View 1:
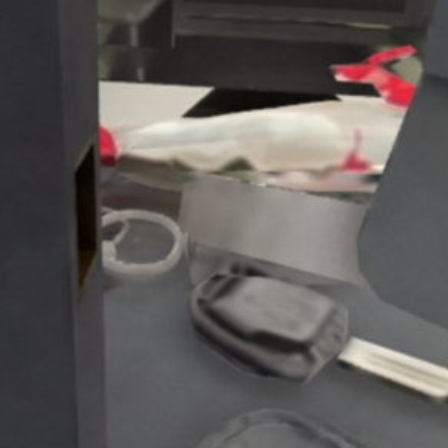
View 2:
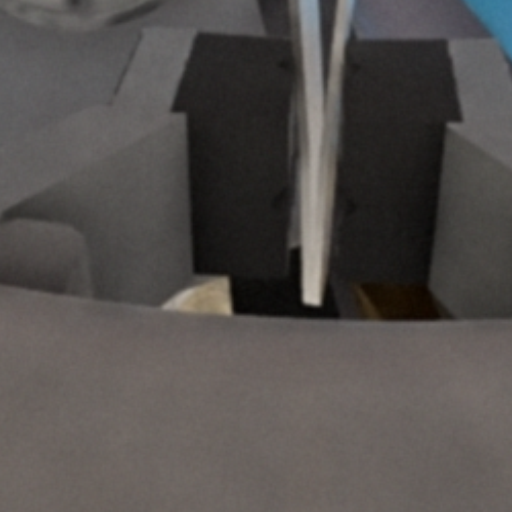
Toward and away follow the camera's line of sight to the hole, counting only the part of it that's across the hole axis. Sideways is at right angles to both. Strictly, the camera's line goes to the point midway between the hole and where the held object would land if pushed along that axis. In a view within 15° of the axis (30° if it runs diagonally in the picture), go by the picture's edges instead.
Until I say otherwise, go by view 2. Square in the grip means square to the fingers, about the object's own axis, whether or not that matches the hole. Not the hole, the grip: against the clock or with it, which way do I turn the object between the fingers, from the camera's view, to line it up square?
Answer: against

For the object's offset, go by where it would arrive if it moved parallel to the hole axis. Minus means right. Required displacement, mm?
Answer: -7 mm

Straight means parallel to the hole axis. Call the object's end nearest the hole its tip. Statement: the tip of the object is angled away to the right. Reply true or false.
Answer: false

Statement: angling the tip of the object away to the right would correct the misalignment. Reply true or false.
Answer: true

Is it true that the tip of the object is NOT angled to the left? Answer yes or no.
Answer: no

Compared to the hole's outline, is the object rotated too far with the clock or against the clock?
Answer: with
